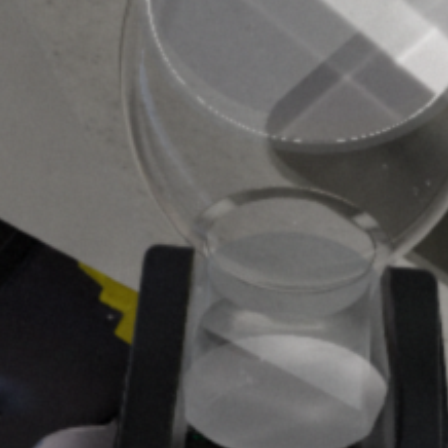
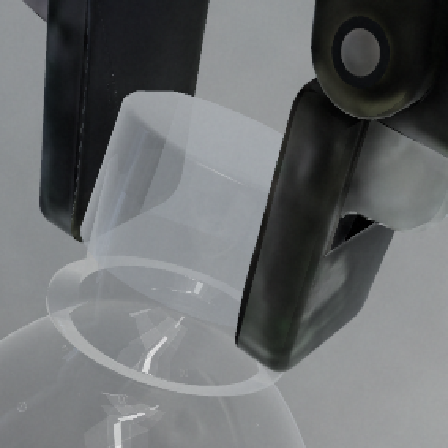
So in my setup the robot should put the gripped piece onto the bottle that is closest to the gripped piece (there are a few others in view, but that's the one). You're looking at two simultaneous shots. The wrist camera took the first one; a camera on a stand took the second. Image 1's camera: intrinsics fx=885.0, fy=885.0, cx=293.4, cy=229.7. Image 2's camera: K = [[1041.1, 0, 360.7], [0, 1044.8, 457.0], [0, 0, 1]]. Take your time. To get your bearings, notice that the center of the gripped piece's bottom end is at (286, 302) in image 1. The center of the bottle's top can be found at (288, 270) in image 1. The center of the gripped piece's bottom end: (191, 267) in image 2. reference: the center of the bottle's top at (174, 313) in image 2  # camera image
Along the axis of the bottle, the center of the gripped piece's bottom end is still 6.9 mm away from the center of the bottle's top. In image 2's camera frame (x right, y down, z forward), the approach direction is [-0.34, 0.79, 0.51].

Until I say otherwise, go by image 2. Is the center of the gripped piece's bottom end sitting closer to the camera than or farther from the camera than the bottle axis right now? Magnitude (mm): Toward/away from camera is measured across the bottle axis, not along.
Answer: 0.6 mm farther
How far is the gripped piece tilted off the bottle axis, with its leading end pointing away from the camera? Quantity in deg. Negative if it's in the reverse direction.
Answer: -2.8
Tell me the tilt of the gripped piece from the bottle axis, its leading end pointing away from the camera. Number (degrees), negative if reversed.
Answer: -2.8
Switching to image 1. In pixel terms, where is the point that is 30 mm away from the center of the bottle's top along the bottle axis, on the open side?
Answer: (271, 445)
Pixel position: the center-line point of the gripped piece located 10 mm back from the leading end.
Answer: (284, 356)
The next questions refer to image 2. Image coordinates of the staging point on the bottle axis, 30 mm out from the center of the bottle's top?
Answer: (237, 98)
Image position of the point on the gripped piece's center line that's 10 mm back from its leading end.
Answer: (218, 199)
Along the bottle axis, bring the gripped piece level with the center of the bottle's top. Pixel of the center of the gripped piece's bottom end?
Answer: (178, 312)
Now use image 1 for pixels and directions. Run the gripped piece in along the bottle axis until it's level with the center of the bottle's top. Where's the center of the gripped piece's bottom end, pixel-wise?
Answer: (289, 267)
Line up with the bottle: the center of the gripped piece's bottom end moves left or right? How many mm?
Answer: 0.1 mm left
